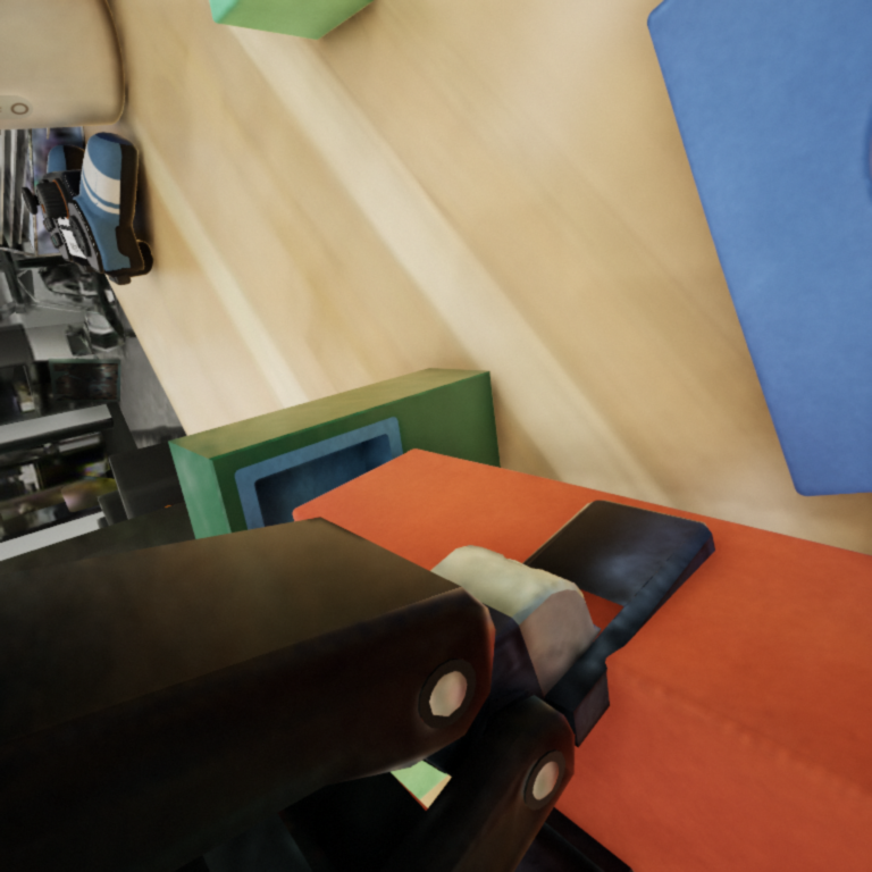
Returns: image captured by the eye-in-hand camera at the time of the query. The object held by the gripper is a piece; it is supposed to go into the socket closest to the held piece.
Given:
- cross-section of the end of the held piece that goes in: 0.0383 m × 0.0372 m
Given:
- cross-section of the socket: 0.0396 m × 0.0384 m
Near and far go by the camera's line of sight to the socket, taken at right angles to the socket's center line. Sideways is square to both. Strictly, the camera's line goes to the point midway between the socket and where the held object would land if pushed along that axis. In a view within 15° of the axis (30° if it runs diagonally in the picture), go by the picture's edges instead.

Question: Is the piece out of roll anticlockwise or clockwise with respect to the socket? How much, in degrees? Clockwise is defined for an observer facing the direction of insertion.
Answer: 5° anticlockwise

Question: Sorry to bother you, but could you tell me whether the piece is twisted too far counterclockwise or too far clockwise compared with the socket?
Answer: Counterclockwise

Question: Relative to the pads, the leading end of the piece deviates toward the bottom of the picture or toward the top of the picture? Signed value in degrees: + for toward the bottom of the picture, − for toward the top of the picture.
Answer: 0

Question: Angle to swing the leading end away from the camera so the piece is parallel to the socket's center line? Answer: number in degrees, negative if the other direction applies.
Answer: -1

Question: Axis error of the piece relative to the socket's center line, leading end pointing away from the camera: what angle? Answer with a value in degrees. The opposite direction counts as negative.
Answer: 1

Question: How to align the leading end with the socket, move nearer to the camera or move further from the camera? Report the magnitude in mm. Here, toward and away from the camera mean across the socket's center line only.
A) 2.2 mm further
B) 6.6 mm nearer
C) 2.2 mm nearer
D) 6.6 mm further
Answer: B

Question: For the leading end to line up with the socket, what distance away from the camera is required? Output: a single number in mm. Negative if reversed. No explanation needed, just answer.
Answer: -6.6

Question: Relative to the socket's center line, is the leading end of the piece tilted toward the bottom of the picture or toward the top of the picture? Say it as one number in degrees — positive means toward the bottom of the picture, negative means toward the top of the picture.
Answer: -1

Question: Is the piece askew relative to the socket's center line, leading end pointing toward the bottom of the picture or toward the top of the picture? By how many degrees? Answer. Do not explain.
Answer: 1° up

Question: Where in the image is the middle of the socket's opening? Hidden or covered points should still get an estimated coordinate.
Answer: (339, 523)

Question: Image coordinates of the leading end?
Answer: (374, 539)

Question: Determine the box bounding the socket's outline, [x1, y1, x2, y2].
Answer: [252, 432, 408, 621]

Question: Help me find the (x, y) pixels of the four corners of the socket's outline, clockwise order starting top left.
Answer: (252, 480), (387, 432), (408, 556), (287, 621)

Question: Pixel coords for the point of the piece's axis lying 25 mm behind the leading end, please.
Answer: (434, 568)

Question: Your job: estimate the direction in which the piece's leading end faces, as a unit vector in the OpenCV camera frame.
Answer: [-0.64, -0.13, 0.76]

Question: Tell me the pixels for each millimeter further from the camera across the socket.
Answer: 3.1

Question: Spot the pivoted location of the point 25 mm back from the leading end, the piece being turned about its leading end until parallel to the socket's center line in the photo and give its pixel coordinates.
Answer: (436, 567)

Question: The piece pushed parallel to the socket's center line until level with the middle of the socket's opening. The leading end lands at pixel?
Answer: (357, 531)

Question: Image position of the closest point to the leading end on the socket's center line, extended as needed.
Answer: (355, 530)

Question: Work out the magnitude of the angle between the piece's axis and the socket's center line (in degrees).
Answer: 1
